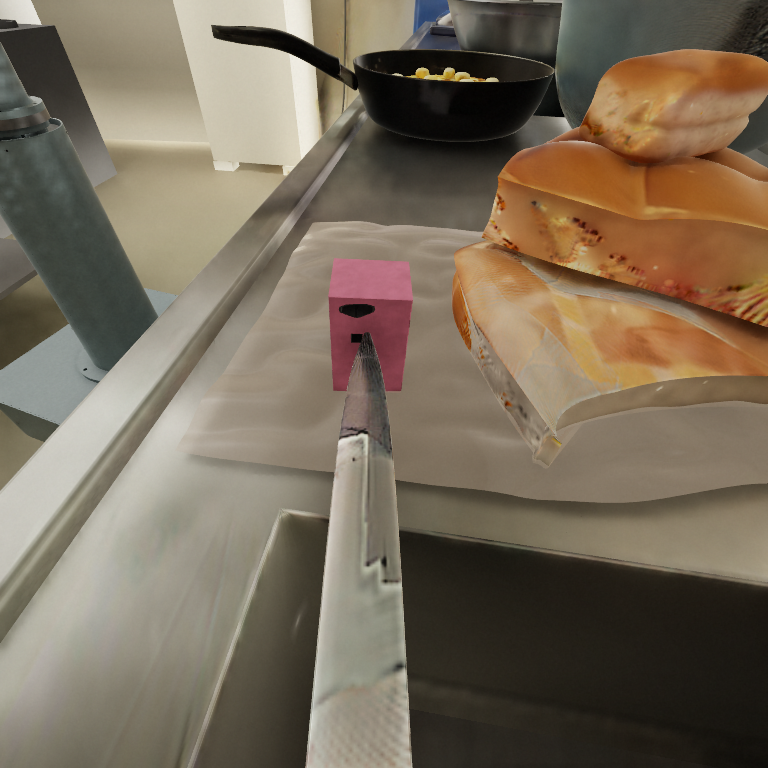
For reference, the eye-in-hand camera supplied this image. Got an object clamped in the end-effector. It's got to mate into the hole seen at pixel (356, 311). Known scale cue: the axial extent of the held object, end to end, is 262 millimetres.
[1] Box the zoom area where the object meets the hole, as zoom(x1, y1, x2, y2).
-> zoom(300, 300, 410, 410)
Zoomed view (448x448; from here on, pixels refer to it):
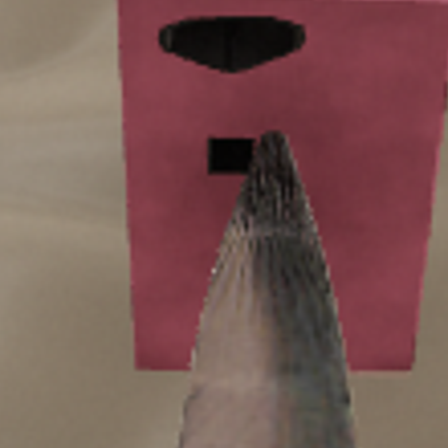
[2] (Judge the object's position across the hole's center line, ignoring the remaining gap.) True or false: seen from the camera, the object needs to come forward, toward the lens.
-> True
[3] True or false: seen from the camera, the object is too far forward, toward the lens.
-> False
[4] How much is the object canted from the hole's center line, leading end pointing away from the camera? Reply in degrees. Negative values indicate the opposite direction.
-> 5
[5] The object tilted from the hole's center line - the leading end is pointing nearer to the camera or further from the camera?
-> further
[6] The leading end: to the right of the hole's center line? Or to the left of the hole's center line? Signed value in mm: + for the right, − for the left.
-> 4.9
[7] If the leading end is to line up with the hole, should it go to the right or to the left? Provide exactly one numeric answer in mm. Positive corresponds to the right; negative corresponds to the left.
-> -4.9
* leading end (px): (273, 137)
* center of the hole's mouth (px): (232, 44)
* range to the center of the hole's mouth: 17.9 cm
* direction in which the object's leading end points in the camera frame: [-0.02, -0.65, 0.76]
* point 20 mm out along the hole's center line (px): (225, 163)
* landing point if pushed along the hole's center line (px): (274, 95)
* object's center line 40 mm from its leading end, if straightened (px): (265, 414)
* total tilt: 5°
